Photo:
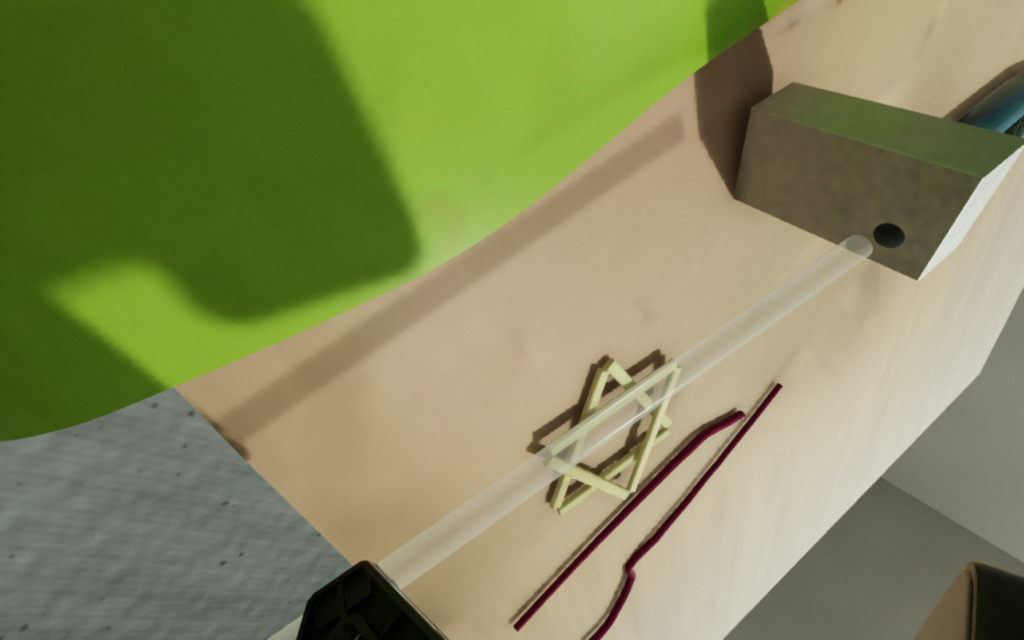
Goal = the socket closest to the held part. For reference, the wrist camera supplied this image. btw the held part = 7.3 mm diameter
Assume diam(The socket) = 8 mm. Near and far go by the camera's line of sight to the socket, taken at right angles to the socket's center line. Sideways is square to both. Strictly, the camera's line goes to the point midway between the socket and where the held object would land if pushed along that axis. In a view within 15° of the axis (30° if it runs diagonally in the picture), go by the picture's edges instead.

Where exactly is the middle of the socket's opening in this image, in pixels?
(888, 235)

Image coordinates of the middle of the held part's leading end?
(859, 246)

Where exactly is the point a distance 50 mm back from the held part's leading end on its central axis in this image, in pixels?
(729, 337)

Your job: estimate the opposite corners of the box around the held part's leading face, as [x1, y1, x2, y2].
[845, 235, 872, 257]

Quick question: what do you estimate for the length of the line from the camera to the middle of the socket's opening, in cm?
17.6 cm

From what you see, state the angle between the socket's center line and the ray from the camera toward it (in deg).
39°

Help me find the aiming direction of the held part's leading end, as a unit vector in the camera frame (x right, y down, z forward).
[0.83, -0.51, 0.21]

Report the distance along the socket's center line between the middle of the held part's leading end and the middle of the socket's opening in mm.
11 mm

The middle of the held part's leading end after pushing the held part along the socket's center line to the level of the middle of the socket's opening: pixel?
(881, 228)

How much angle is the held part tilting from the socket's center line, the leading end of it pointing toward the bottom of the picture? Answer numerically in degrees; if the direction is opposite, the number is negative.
3

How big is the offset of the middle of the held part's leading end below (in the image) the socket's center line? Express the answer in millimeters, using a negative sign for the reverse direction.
-3

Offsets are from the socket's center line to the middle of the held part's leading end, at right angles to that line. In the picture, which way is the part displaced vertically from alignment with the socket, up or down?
Up

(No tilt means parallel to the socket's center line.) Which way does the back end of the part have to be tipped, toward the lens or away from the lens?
Toward the lens

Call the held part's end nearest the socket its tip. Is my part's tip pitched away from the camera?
No.
